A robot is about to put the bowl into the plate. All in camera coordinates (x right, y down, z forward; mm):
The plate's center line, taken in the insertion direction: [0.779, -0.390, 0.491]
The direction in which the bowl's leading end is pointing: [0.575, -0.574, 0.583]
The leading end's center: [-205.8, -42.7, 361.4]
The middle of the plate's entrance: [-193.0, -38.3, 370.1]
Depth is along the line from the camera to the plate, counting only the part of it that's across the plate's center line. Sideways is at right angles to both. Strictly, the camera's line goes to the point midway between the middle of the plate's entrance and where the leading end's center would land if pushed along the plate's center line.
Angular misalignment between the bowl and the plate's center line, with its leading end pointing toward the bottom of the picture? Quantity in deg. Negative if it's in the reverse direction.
-12

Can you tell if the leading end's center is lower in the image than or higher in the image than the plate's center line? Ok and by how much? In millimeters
10.1 mm higher

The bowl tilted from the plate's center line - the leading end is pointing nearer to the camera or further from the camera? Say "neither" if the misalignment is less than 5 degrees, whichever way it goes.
further
